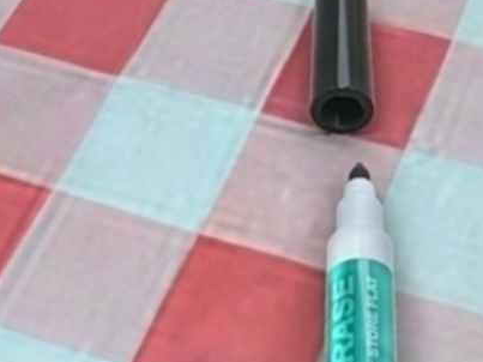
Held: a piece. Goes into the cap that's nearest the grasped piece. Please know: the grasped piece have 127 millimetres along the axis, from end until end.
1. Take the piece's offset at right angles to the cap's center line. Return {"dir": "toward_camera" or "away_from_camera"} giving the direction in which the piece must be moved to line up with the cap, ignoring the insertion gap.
{"dir": "away_from_camera"}

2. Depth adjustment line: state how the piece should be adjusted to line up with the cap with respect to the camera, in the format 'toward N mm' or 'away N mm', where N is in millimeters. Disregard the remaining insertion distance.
away 2.3 mm

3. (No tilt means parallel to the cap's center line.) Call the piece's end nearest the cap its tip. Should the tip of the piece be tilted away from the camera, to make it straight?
No

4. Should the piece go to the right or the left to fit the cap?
It should go to the left.
